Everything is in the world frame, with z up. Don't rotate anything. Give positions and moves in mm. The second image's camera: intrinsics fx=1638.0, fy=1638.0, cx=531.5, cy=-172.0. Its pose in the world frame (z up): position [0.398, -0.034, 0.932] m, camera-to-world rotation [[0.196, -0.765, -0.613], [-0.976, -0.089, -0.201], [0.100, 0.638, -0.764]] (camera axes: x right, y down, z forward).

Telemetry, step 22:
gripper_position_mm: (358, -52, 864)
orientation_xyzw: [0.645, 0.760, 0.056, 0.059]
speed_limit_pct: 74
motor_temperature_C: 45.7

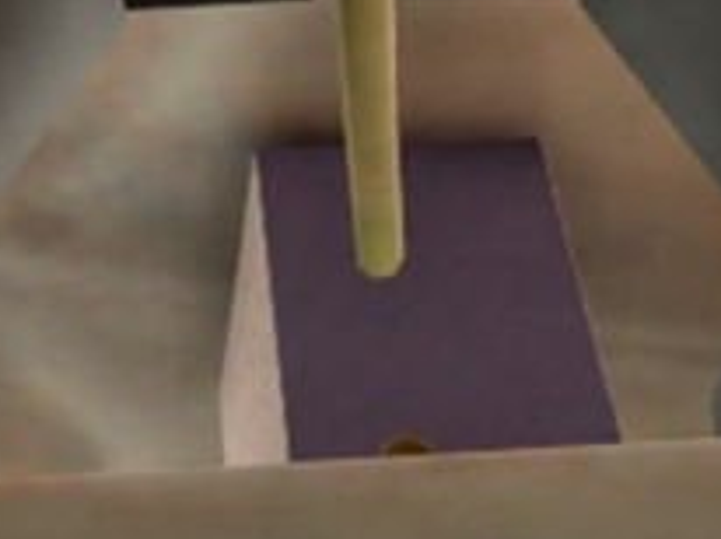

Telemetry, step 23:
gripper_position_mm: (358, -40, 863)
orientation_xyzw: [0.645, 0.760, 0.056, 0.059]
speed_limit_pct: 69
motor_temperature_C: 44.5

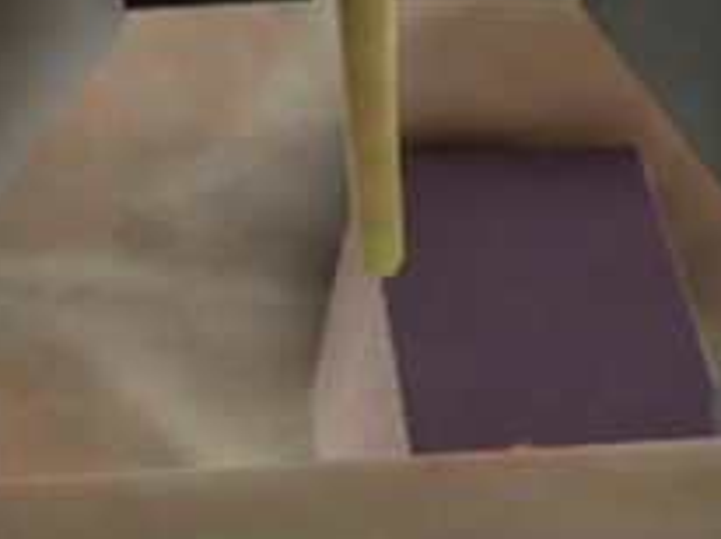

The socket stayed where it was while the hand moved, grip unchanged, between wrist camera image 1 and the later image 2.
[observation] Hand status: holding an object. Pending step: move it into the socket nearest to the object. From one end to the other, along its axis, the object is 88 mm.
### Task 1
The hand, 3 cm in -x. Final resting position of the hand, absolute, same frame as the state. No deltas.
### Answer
(328, -40, 863)
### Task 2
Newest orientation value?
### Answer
[0.645, 0.760, 0.056, 0.059]
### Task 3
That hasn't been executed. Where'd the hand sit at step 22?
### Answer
(358, -52, 864)
